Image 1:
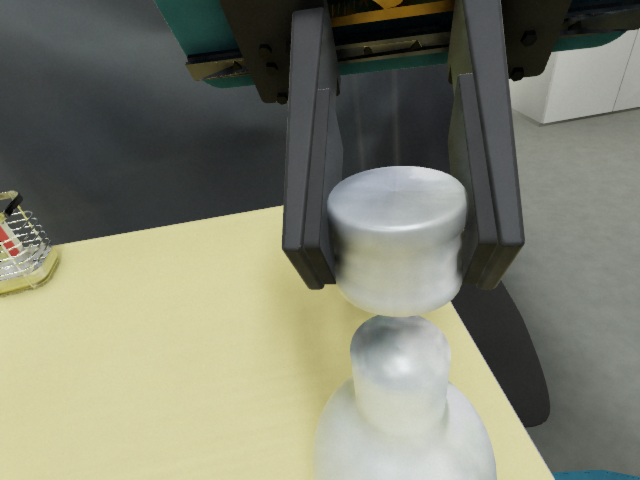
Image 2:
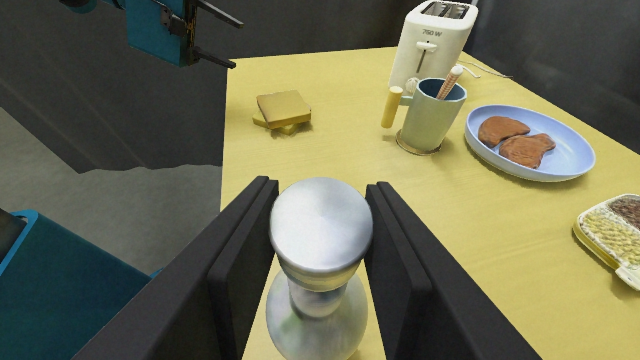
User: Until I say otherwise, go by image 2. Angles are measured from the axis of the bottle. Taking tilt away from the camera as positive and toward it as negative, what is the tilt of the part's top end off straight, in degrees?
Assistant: -4°
